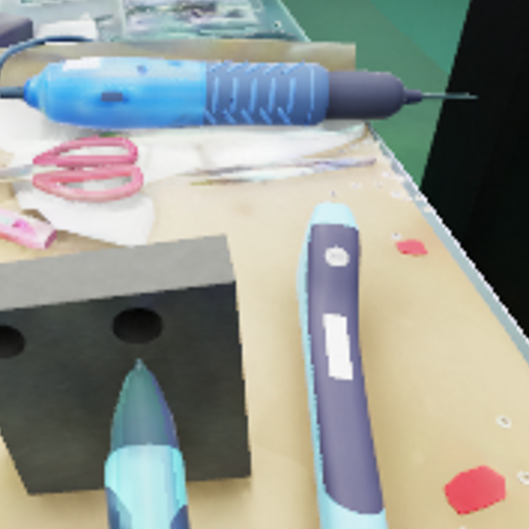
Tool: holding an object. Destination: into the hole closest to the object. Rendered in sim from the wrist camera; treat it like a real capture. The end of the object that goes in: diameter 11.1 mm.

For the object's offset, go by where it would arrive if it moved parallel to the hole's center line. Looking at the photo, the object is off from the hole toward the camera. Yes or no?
No

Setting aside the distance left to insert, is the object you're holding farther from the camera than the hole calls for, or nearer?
Farther

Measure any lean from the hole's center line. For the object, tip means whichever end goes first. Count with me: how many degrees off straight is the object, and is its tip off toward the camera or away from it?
4 degrees, toward the camera.

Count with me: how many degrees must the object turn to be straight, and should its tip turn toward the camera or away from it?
4 degrees, away from the camera.

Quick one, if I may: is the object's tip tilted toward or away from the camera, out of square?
Toward
